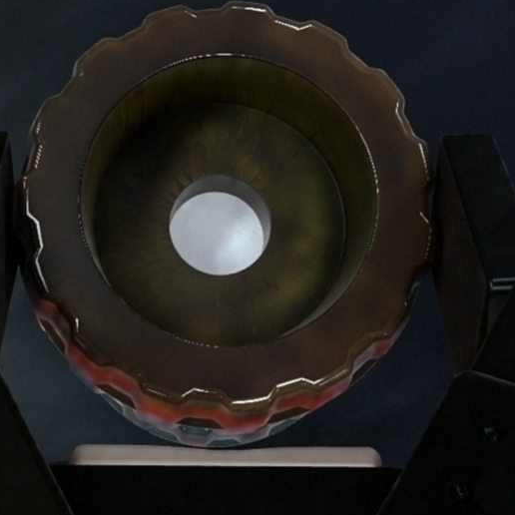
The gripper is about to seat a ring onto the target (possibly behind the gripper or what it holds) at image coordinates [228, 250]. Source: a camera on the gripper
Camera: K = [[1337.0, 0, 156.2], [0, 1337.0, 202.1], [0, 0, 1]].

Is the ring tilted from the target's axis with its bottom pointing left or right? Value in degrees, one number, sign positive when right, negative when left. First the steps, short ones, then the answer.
Bottom at [215, 239]
30 mm back along its center line: [227, 199]
If it were straight, that would be at [229, 205]
The difference has a component of 1.9 px left
At about 7.26 px/mm, that's 1.9 / 7.26 = 0.3 mm
Its top leans asin(0.3 / 30) = 1° that way, so its bottom points right
Final answer: 1
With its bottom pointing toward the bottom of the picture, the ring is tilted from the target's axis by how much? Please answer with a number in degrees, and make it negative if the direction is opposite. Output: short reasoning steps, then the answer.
Bottom at [215, 239]
30 mm back along its center line: [227, 199]
If it were straight, that would be at [229, 205]
The difference has a component of 6.0 px toward the top of the picture
At about 7.14 px/mm, that's 6.0 / 7.14 = 0.8 mm
Its top leans asin(0.8 / 30) = 2° that way, so its bottom points toward the bottom of the picture
Final answer: 2
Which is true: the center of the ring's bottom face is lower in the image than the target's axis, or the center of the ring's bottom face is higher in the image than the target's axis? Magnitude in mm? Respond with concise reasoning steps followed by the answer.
Bottom at [215, 239], target at [228, 250]
Gap along the axis ≈ 5.8 mm
Pushed straight on, it lands at [213, 245]
Its miss has a component of 5.0 px toward the top of the picture
Scale that way ≈ 6.04 px/mm
Offset = 5.0 / 6.04 = 0.8 mm
Final answer: higher, 0.8 mm
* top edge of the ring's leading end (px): [213, 55]
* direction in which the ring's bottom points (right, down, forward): [-0.01, 0.21, 0.98]
